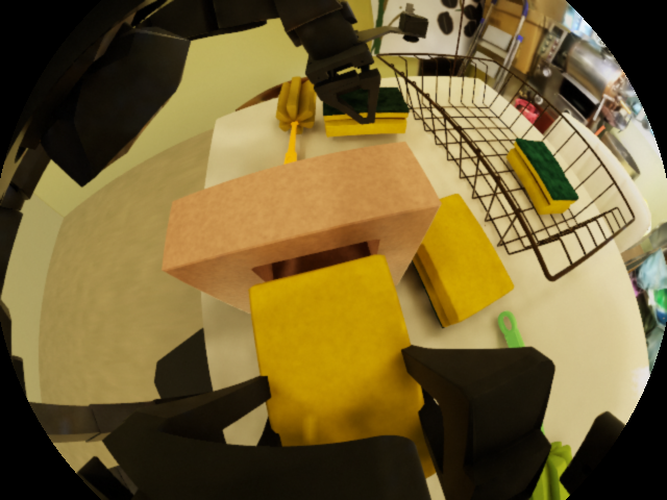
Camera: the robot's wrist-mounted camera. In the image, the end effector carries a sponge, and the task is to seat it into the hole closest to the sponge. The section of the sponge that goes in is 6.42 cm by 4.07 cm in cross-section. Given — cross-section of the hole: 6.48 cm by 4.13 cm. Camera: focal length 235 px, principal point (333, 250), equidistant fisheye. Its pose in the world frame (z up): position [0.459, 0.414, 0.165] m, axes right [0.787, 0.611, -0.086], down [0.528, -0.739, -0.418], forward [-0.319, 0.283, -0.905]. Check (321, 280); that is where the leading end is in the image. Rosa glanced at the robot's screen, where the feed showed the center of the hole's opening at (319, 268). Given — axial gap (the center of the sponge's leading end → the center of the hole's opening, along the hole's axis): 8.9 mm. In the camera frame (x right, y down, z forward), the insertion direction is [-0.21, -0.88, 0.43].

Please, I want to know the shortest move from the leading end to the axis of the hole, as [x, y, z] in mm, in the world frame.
[0.0, 0.0, -6.0]
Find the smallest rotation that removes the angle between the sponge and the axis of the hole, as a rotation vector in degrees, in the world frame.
[-1, -1, 0]
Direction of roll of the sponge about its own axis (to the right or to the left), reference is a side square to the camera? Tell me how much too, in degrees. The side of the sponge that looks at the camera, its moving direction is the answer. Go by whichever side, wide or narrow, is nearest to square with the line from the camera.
9.5° left
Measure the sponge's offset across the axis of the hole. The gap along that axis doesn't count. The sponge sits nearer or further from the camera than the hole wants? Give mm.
Nearer, 6.0 mm.
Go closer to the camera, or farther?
Farther.
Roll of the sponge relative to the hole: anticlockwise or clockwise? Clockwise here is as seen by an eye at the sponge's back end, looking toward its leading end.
Anticlockwise
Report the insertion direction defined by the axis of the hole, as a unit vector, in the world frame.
[-0.76, 0.64, 0.00]
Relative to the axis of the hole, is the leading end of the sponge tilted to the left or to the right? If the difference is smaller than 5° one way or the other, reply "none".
none
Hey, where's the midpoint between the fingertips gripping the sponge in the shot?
(341, 368)
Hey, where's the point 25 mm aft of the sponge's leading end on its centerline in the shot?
(331, 328)
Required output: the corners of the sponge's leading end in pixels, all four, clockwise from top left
(247, 284), (382, 249), (380, 275), (279, 300)
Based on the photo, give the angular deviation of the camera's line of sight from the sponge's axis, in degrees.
72.5
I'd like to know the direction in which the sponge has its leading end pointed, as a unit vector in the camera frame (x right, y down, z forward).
[-0.21, -0.89, 0.41]
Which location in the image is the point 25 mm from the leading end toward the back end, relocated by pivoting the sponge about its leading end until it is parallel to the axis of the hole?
(331, 328)
